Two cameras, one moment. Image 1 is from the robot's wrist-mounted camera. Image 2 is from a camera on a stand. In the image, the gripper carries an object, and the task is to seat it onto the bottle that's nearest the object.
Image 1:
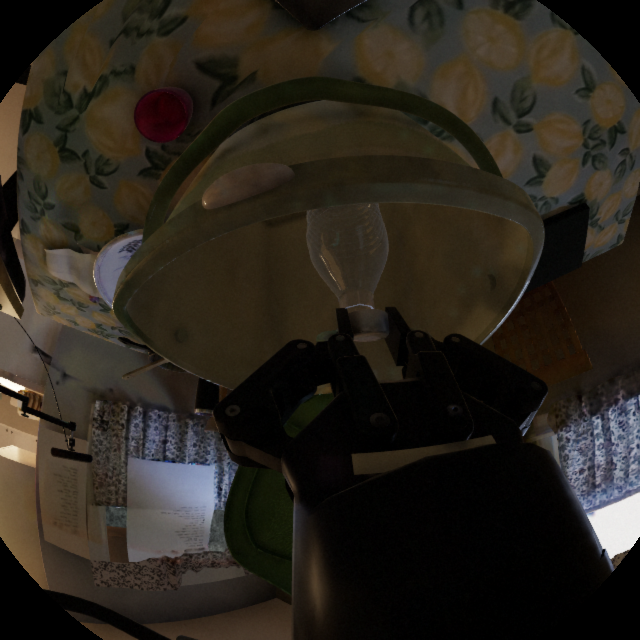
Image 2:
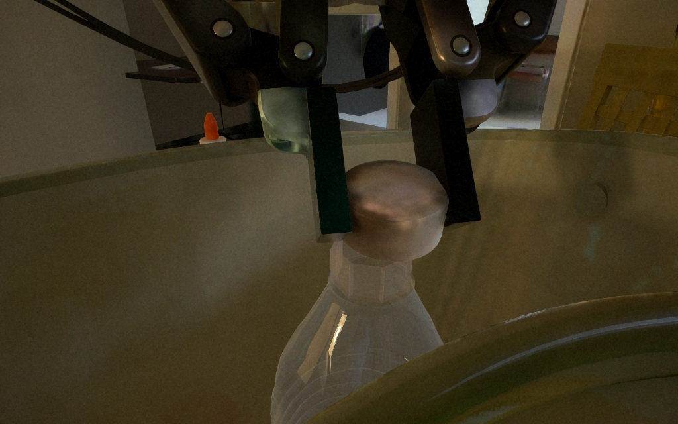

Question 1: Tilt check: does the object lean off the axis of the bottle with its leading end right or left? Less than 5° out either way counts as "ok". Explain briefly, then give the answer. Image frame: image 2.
Leading end at (388, 228)
10 mm back along its center line: (391, 198)
If it were straight, that would be at (390, 194)
The difference has a component of 1.1 px right
At about 3.88 px/mm, that's 1.1 / 3.88 = 0.3 mm
Its rear end leans asin(0.3 / 10) = 2° that way, so its leading end points left
=> ok
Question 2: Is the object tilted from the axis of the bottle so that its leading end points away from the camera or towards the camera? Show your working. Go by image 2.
Leading end at (388, 228)
10 mm back along its center line: (391, 198)
If it were straight, that would be at (390, 194)
The difference has a component of 2.8 px towards the camera
At about 1.6 px/mm, that's 2.8 / 1.6 = 1.7 mm
Its rear end leans asin(1.7 / 10) = 10° that way, so its leading end points away from the camera
=> Away
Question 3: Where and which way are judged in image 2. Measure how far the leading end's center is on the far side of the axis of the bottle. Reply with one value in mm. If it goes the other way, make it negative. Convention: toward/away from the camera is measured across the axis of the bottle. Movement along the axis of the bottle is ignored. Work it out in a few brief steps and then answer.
Image 2: leading end at (388, 228), bottle at (372, 246)
Image 1: leading end at (366, 315), bottle at (357, 313)
Let g be the gap along the axis, d the offset away from image 2's camera, and s the offset to the right in image 2
s ≈ 3.9 mm
In image 2 it looks 5.0 mm out along the axis: 0.85 g + 0.52 d - 0.01 s = 5.0
In image 1 it looks 2.4 mm out along the axis: 0.88 g - 0.43 d + 0.2 s = 2.4
Solving: g = 3.7 mm, d = 3.7 mm
=> 3.7
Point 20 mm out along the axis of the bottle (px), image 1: (361, 341)
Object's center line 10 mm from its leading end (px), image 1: (367, 330)
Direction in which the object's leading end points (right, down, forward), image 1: [-0.02, -0.95, 0.30]
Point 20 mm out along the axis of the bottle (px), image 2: (375, 176)
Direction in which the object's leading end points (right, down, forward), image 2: [0.00, 0.80, 0.60]
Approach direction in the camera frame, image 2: [0.00, 0.89, 0.45]
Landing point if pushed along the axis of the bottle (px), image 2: (387, 239)
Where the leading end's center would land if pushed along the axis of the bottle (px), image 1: (365, 310)
